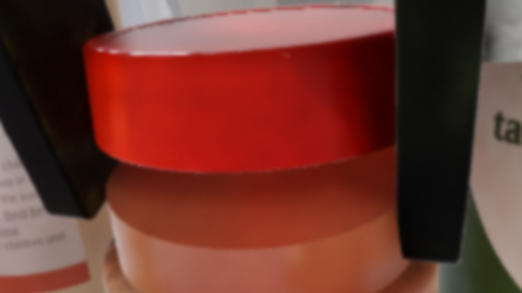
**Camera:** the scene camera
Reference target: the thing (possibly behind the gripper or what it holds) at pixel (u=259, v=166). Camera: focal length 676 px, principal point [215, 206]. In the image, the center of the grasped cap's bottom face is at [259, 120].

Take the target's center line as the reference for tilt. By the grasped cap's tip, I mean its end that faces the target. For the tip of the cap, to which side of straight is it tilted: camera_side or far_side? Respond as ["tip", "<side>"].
["tip", "camera_side"]
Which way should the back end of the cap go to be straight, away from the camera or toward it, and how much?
Toward the camera, 7 degrees.
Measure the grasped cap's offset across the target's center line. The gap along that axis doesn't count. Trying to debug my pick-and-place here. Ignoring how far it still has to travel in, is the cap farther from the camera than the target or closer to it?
Farther
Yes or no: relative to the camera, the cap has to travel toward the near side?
Yes
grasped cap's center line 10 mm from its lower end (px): [254, 45]
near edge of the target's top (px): [266, 249]
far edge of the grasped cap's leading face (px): [255, 86]
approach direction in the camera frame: [0.11, 0.88, 0.47]
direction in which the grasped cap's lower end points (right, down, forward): [0.09, 0.93, 0.36]
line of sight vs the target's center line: 65°
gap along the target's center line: 3.1 mm
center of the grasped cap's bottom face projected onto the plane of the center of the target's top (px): [261, 141]
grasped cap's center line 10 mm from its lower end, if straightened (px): [253, 47]
